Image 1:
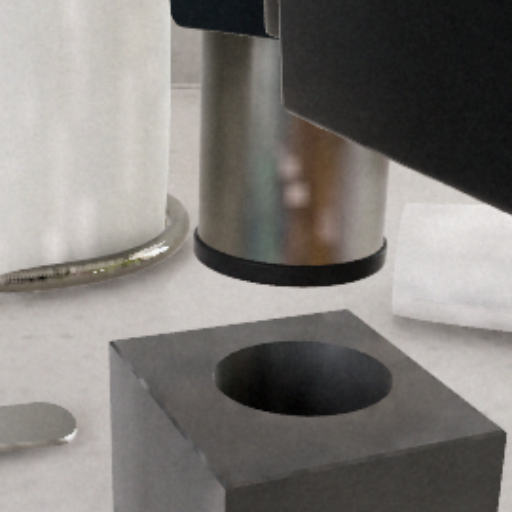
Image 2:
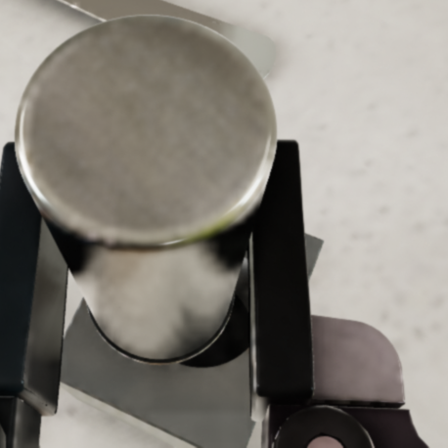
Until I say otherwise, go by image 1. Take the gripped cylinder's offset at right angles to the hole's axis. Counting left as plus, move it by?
-3.2 mm
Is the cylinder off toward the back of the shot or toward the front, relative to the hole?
Toward the front
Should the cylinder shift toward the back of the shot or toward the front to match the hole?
Toward the back
